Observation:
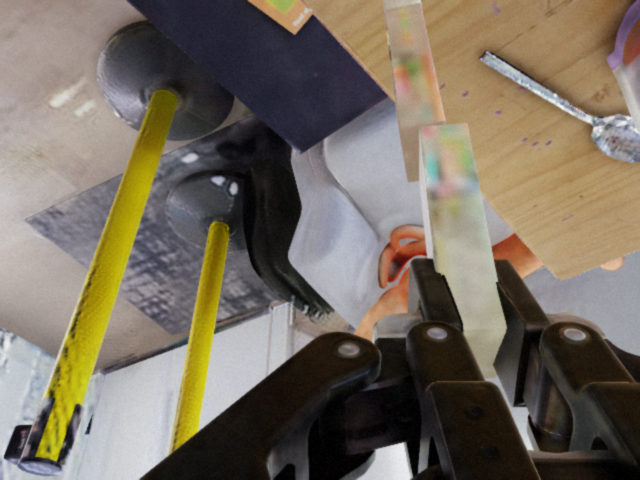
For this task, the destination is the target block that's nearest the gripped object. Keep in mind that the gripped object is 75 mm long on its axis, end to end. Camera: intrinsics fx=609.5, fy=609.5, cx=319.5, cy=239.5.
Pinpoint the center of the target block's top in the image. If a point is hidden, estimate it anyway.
[425, 153]
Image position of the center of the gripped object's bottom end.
[442, 153]
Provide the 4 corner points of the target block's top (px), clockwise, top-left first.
[397, 128], [446, 119], [451, 177], [407, 184]
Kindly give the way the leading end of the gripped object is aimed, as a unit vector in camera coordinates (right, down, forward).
[0.03, -0.76, 0.65]
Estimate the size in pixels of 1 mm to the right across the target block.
3.1
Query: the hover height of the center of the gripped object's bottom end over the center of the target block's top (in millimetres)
2.1 mm
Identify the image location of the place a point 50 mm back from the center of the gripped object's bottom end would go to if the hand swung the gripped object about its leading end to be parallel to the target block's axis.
[464, 273]
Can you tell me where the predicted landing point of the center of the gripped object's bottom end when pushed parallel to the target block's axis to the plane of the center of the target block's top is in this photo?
[441, 149]
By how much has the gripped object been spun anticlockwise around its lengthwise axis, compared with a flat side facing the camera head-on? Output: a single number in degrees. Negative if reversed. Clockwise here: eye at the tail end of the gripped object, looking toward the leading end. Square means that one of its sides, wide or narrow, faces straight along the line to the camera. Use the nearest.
-8
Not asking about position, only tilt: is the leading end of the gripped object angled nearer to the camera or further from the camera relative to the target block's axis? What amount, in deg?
0°
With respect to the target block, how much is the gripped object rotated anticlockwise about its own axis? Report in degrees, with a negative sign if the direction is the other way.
-6
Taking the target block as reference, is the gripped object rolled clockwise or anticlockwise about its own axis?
clockwise
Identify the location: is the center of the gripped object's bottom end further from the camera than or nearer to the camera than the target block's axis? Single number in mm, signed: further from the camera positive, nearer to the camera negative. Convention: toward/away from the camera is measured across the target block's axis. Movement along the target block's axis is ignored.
-0.4
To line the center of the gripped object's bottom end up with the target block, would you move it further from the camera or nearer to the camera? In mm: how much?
further, 0.4 mm
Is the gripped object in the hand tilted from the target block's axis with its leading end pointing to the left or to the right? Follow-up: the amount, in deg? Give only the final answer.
right, 1°
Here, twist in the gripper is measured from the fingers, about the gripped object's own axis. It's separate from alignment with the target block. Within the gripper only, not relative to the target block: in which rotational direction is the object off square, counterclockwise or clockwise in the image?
Counterclockwise
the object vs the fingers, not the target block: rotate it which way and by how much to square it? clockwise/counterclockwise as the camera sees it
clockwise, 7°
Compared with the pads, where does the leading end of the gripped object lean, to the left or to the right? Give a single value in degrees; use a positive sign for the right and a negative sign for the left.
1
